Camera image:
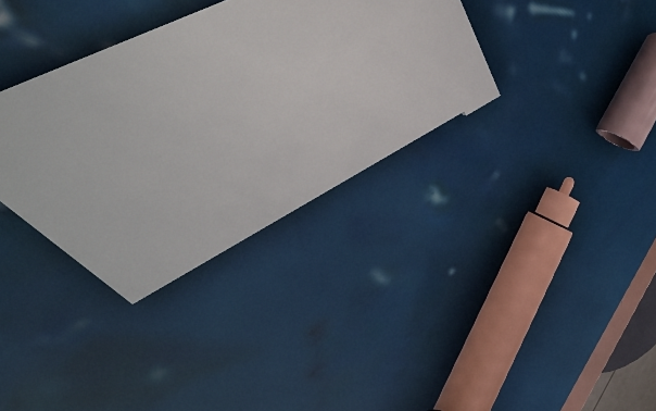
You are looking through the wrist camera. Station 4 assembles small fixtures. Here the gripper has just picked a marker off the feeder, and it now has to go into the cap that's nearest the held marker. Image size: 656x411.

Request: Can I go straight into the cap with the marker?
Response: Not yet. Tilt the marker's tail end 3° left and 4° away from the camera, pivoting on its leading end. Move the marker 5.6 mm right and 4.2 mm away from the camera. Then slide it straight in.
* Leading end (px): (571, 177)
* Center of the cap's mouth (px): (616, 140)
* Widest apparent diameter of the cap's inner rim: 38 px
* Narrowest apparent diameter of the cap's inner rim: 9 px
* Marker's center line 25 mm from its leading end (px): (527, 269)
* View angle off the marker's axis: 82°
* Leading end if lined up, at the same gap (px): (590, 189)
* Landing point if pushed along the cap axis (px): (598, 127)
